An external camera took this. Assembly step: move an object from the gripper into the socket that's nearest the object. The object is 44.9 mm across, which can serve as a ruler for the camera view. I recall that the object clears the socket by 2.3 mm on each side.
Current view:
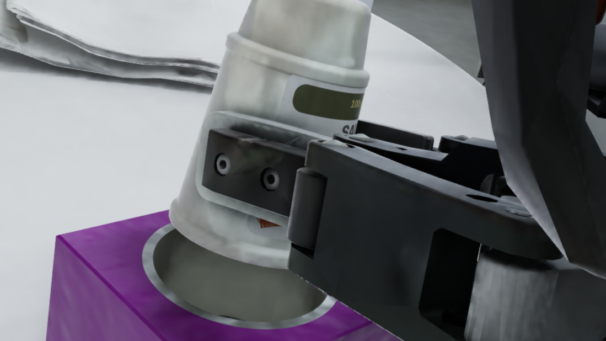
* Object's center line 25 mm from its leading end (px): x=271, y=149
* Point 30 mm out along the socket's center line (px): x=263, y=171
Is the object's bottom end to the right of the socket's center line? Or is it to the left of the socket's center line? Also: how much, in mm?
Left, 0.2 mm
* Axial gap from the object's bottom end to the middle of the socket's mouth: 9.7 mm
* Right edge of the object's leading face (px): x=327, y=256
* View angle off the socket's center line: 58 degrees
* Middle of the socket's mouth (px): x=242, y=266
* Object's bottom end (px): x=248, y=236
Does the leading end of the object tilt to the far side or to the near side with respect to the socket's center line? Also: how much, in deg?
Near side, 12 degrees
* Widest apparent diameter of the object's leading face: 165 px
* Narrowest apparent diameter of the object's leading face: 51 px
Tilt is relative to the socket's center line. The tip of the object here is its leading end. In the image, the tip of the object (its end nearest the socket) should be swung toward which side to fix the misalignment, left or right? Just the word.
right
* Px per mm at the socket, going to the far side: 1.9
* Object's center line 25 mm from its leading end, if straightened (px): x=266, y=154
